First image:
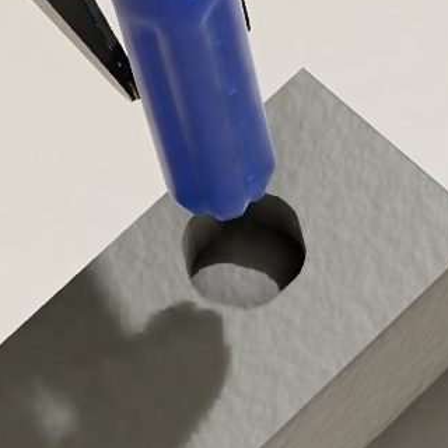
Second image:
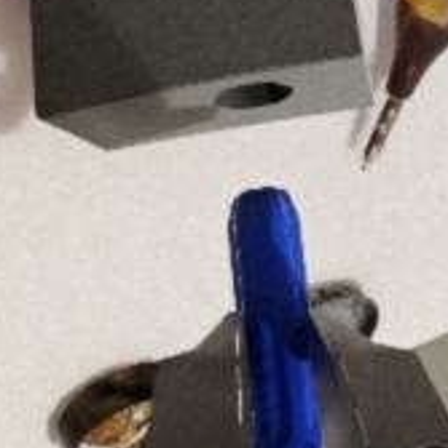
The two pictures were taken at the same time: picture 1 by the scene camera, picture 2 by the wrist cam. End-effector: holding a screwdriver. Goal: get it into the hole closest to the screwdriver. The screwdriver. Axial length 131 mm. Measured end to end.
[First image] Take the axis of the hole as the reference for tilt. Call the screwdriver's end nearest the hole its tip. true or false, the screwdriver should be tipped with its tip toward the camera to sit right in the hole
false
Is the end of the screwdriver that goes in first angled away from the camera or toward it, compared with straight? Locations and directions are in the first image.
toward
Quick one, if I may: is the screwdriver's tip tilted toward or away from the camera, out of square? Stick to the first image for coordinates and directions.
Toward
